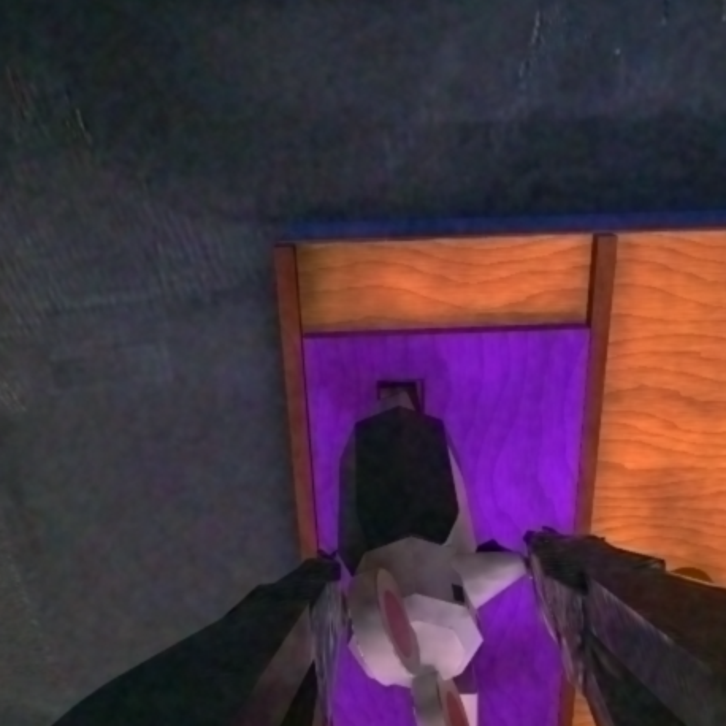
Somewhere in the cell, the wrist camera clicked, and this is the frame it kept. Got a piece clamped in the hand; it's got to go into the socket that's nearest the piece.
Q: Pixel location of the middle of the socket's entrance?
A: (401, 403)
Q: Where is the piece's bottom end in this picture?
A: (394, 406)
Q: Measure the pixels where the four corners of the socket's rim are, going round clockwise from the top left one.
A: (378, 382), (423, 380), (423, 423), (379, 425)
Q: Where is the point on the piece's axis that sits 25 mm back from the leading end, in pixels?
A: (399, 459)
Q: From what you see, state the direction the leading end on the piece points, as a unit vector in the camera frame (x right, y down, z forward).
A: [-0.04, -0.60, 0.80]
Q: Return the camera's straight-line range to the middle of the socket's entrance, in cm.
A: 20.5 cm
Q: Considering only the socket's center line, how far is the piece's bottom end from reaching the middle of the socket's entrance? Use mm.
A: 1.6 mm
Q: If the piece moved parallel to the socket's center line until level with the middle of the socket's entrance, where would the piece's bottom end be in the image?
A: (394, 404)
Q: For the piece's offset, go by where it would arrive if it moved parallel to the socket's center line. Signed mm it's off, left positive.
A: 1.7 mm
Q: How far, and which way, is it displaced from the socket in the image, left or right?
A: 1.7 mm left
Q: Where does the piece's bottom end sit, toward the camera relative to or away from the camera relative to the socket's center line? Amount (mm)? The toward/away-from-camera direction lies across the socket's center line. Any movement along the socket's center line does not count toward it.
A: 0.0 mm
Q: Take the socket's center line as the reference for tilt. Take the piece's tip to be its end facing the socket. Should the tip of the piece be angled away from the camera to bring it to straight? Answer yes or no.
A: yes
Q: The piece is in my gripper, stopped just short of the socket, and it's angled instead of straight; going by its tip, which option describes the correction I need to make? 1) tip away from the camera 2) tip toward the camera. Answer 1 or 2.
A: 1
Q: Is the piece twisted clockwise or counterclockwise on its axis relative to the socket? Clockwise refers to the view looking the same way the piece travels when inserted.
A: counterclockwise
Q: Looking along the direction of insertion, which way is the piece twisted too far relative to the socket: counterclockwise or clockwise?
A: counterclockwise
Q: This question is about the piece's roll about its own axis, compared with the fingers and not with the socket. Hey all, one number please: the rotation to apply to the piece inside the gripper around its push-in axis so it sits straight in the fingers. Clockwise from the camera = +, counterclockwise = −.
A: 18°
